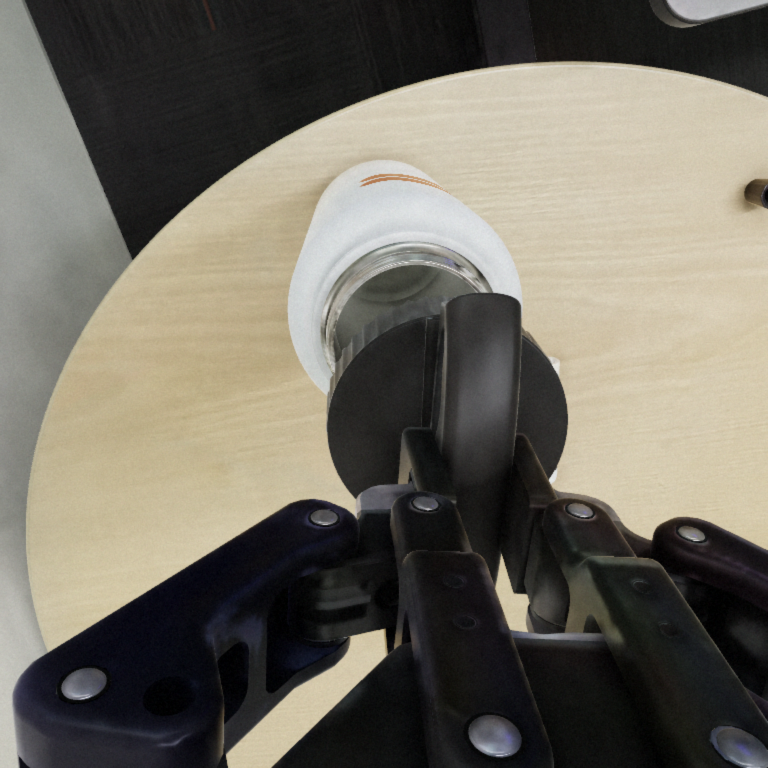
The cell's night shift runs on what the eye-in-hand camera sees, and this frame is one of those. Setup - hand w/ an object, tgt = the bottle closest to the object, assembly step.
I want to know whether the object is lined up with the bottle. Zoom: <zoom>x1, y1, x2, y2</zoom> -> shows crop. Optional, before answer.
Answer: <zoom>240, 140, 640, 540</zoom>
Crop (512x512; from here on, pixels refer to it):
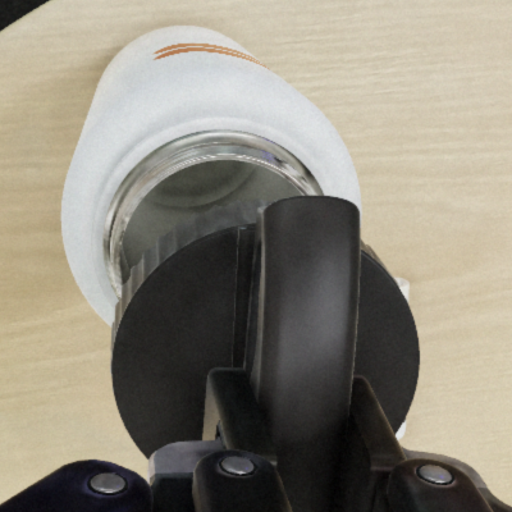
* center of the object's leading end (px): [256, 338]
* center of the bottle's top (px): [223, 262]
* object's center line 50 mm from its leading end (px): [285, 435]
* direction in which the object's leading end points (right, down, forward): [-0.04, -0.34, 0.94]
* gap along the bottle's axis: 25.3 mm
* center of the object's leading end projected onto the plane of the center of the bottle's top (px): [244, 301]
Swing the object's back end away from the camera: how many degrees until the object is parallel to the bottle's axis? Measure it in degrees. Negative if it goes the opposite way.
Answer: 1
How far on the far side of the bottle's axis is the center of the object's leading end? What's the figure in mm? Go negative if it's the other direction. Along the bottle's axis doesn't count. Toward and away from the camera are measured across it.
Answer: 12.3
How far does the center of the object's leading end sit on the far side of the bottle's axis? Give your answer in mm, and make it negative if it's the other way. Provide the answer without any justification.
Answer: 12.3
